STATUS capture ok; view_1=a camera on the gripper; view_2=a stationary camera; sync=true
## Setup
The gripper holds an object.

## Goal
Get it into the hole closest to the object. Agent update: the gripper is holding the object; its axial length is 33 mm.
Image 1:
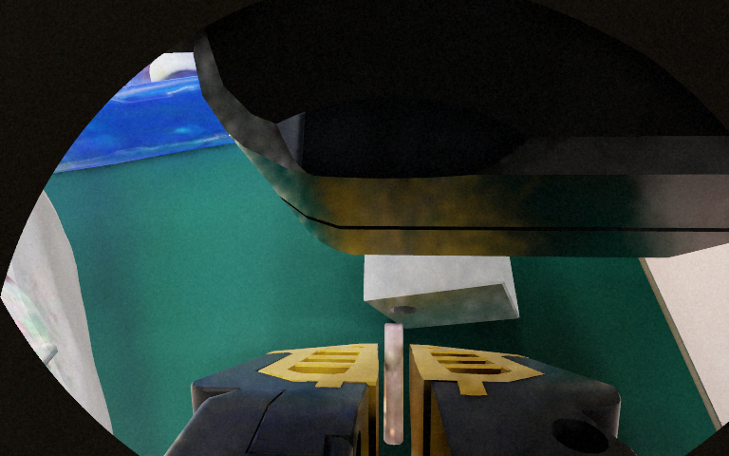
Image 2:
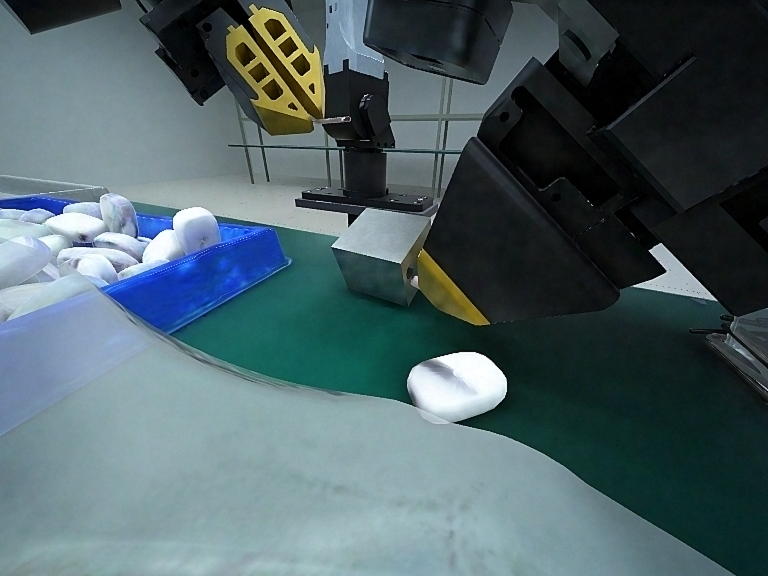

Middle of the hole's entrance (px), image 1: (404, 310)
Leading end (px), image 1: (393, 323)
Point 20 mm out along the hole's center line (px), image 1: (406, 380)
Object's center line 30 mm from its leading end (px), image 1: (393, 430)
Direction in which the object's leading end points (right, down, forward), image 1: [0.02, -0.97, 0.23]
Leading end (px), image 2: (412, 279)
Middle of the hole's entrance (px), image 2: (409, 271)
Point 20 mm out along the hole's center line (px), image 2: (446, 280)
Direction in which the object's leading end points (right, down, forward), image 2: [-0.83, -0.48, 0.31]
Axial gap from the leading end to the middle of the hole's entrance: 3.4 mm
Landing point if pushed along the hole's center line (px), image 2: (407, 278)
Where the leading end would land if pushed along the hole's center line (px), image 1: (393, 312)
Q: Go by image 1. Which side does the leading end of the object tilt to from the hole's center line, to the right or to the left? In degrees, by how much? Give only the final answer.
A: Right, 1°
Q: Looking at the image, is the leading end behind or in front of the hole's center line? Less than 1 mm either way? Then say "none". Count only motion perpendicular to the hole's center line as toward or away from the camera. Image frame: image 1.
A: Behind
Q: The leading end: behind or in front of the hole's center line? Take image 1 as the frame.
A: Behind
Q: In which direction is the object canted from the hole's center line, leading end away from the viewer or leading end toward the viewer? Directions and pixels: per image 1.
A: Toward
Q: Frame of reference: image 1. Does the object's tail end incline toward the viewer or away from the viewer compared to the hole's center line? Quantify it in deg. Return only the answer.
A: Away, 15°
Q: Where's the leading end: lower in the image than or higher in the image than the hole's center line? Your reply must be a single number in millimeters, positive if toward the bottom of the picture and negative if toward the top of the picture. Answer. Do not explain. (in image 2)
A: 3.7
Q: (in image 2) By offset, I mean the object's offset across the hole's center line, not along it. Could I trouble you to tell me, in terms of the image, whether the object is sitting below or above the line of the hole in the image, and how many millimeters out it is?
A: Below, 3.7 mm
